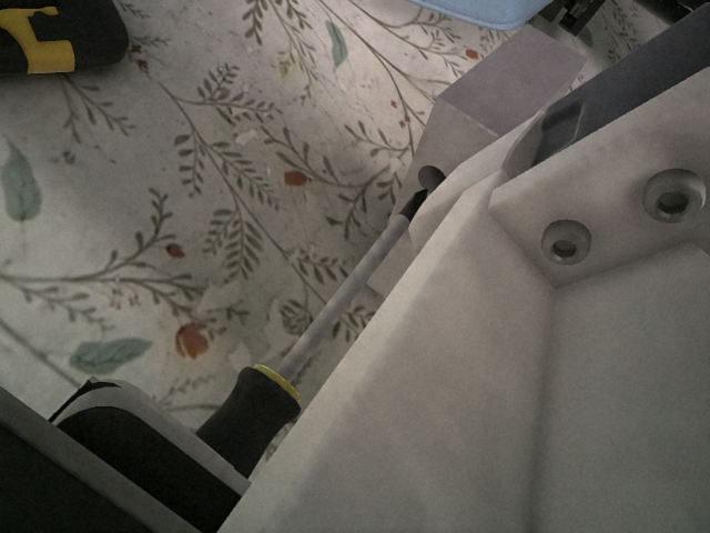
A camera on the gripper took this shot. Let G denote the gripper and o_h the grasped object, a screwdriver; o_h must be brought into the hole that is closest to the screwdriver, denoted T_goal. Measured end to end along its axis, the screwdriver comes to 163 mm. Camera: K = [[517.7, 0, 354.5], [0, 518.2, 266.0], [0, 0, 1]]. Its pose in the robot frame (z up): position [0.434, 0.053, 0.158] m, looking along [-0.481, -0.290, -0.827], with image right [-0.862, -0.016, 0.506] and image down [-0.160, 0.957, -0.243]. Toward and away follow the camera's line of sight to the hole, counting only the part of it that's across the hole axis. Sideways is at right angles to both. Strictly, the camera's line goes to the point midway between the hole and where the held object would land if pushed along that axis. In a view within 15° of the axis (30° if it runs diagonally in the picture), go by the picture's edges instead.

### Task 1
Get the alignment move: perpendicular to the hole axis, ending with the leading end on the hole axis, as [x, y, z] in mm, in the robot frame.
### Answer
[1.1, -1.1, 3.8]

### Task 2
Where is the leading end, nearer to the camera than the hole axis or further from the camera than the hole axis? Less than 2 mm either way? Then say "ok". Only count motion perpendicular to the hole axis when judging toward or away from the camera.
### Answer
Further

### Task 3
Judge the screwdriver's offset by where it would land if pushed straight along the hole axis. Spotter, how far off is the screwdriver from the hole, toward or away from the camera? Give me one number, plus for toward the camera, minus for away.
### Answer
-4.0 mm

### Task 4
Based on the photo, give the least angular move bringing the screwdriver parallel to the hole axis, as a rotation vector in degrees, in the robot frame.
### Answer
[5, -4, -8]

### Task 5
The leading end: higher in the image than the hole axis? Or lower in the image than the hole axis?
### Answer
Lower

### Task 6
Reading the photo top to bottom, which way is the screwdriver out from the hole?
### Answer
Toward the bottom

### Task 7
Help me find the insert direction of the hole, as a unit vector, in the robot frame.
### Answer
[-0.68, -0.73, 0.00]

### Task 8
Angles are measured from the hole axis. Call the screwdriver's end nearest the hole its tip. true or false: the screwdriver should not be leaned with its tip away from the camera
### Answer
false

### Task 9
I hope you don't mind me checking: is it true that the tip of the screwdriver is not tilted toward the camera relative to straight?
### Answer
No
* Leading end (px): [426, 189]
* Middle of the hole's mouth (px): [432, 180]
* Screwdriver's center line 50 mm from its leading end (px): [337, 304]
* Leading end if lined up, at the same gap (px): [431, 181]
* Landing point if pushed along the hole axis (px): [428, 188]
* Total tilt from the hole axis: 10 degrees
